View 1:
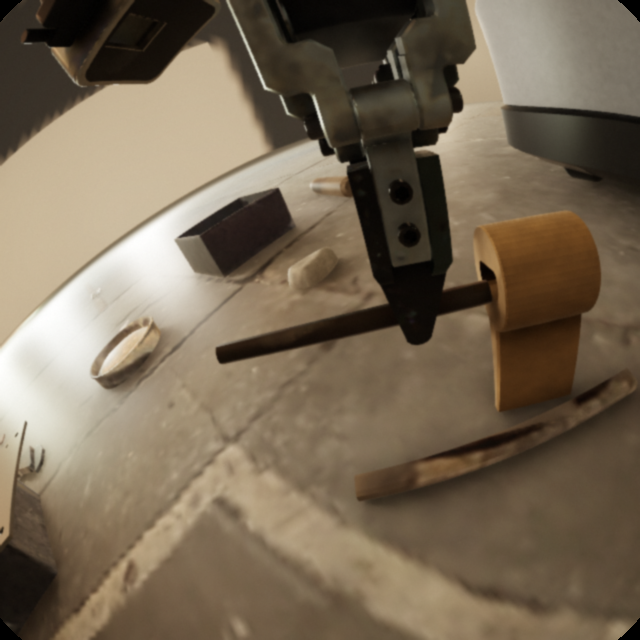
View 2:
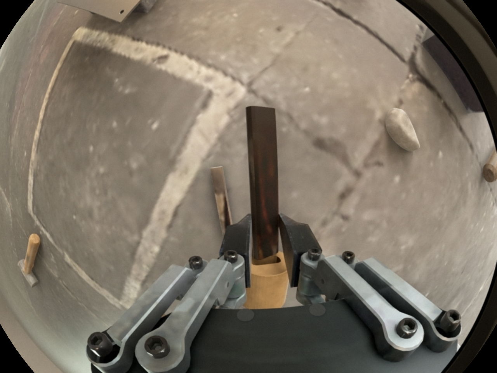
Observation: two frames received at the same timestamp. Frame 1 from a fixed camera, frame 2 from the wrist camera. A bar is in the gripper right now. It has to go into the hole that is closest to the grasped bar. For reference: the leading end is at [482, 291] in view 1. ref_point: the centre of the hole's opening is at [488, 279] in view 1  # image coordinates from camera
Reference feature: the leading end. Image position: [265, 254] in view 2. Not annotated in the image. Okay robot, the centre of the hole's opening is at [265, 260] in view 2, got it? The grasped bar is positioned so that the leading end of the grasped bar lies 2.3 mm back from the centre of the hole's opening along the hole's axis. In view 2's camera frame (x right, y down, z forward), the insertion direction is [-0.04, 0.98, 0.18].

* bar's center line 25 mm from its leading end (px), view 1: [416, 308]
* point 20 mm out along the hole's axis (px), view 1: [433, 290]
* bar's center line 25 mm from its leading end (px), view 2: [265, 222]
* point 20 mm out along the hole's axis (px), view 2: [267, 235]
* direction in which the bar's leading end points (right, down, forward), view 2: [0.05, 0.98, 0.20]
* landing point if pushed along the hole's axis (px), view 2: [265, 257]
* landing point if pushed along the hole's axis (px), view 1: [488, 290]

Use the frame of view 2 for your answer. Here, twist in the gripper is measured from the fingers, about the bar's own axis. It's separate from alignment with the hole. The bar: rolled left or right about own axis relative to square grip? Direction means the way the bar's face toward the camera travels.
right

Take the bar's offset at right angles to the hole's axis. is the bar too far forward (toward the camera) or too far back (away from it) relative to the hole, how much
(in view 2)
too far back, 4.8 mm

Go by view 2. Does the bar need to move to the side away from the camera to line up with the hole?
No

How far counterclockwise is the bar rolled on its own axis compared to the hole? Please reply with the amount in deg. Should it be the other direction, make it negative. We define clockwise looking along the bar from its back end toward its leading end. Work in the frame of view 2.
+19

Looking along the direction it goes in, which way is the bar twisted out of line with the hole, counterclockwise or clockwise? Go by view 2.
It's twisted 19° counterclockwise out of line.

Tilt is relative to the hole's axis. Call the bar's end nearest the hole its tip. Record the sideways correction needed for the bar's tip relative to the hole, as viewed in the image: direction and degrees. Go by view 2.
Left, 5°

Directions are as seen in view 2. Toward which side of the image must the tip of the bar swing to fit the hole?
Left

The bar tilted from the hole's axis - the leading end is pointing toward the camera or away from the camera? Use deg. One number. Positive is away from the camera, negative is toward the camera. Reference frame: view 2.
+2

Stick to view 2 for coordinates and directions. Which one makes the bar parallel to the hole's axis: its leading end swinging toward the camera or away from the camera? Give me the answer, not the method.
toward
